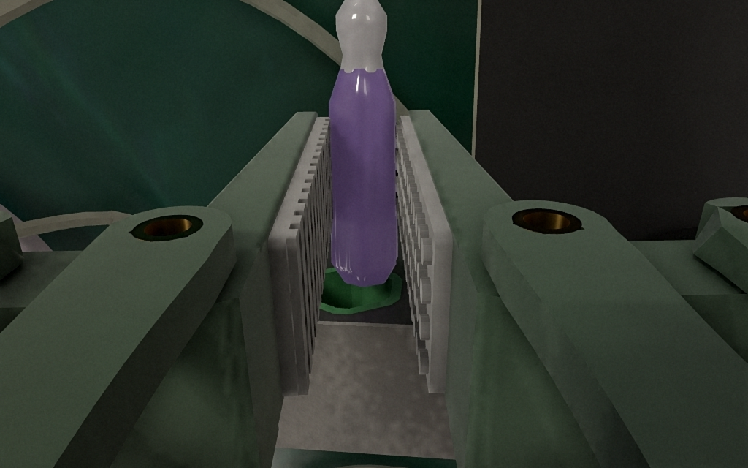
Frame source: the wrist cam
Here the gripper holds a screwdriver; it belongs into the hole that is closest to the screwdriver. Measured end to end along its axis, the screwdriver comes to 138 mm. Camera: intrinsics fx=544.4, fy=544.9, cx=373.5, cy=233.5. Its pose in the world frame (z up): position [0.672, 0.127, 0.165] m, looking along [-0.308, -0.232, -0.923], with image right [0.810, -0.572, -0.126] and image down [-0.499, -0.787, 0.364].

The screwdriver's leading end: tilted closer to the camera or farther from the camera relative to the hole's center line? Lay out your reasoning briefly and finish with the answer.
If it were straight, the screwdriver would be seen about 64° from end-on
It's seen about 71° from end-on
Its back end leans 71 - 64 = 7° farther from the camera, so its leading end points closer to the camera
Final answer: closer
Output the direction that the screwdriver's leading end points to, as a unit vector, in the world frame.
[-0.55, -0.83, 0.12]
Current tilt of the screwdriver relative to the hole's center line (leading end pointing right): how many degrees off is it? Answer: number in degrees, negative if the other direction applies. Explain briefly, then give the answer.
Leading end at x=365, y=279
50 mm back along its center line: x=362, y=59
If it were straight, that would be at x=360, y=60
The difference has a component of 2.2 px right
At about 4.74 px/mm, that's 2.2 / 4.74 = 0.5 mm
Its back end leans asin(0.5 / 50) = 1° that way, so its leading end points left
Final answer: -1
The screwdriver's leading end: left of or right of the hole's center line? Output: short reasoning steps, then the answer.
Leading end at x=365, y=279, hole at x=350, y=286
Gap along the axis ≈ 2.4 mm
Pushed straight in, it lands at x=365, y=288
Its miss has a component of 15.5 px right
Scale that way ≈ 4.14 px/mm
Offset = 15.5 / 4.14 = 3.7 mm
Final answer: right
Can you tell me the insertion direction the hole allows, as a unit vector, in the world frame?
[-0.56, -0.83, 0.00]
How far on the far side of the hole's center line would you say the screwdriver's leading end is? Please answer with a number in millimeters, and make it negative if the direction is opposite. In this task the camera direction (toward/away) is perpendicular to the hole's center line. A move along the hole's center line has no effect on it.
-0.9
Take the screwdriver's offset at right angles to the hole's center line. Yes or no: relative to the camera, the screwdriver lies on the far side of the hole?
No
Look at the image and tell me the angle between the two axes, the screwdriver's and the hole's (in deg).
7 degrees
